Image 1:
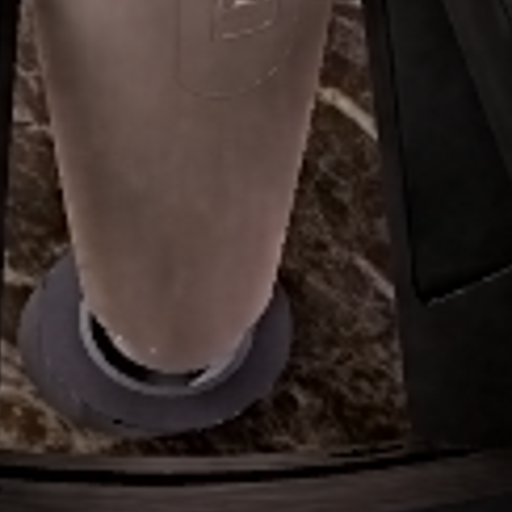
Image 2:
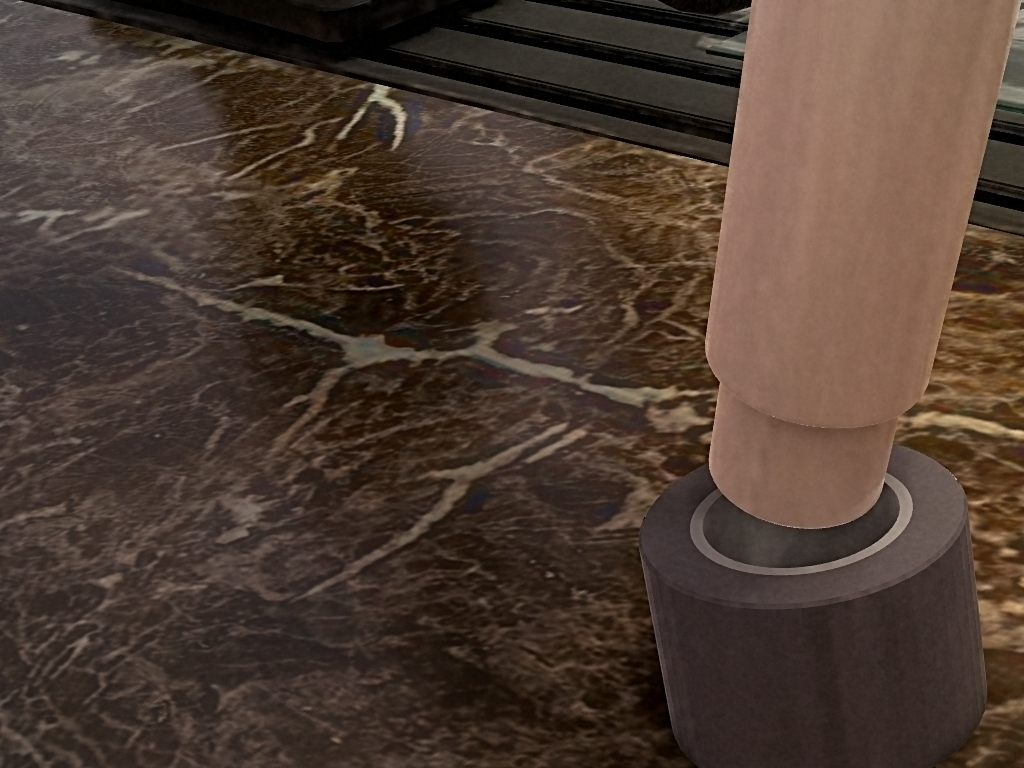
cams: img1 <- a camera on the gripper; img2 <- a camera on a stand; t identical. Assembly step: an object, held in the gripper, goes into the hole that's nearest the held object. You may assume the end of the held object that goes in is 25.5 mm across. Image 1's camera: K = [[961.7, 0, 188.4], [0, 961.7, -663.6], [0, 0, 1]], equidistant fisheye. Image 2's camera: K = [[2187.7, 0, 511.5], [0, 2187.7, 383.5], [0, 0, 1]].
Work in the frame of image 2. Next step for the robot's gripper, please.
Swing the object's tail end 15° left and 10° to the far side, pivoting on its leading end. Then guide it straight in.
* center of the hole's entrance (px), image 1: [168, 321]
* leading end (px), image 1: [176, 317]
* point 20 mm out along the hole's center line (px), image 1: [194, 305]
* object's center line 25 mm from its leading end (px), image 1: [177, 267]
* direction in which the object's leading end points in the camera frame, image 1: [-0.01, 0.99, 0.16]
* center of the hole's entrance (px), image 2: [800, 515]
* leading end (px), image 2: [794, 476]
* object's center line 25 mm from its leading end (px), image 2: [821, 335]
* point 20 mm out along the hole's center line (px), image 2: [782, 394]
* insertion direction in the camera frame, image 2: [0.18, 0.88, 0.43]
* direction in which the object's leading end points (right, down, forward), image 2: [-0.07, 0.81, 0.59]
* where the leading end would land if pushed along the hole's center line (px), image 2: [799, 514]
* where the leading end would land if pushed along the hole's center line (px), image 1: [168, 322]
